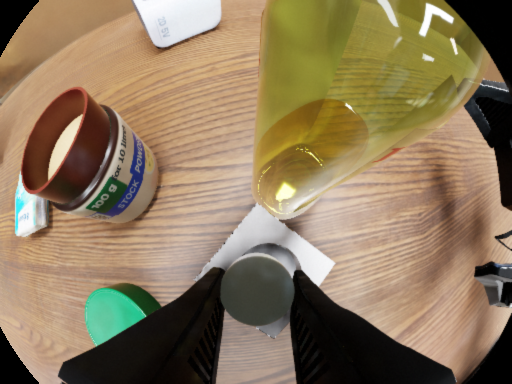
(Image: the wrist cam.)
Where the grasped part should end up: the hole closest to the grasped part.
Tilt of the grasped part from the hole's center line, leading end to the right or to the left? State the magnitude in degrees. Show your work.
Leading end at (256, 283)
20 mm back along its center line: (257, 292)
If it were straight, that would be at (257, 292)
The difference has a component of 0.7 px to the left
At about 2.3 px/mm, that's 0.7 / 2.3 = 0.3 mm
Its back end leans asin(0.3 / 20) = 1° that way, so its leading end points to the right
So: 1° right
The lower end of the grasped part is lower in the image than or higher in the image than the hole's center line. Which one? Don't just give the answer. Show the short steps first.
Leading end at (256, 283), hole at (268, 276)
Gap along the axis ≈ 1.5 mm
Pushed straight in, it lands at (256, 283)
Its miss has a component of 6.4 px toward the bottom of the picture
Scale that way ≈ 1.76 px/mm
Offset = 6.4 / 1.76 = 3.6 mm
So: lower
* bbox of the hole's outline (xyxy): [234, 243, 302, 307]
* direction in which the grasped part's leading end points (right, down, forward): [0.00, 0.25, 0.97]
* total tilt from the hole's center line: 1°
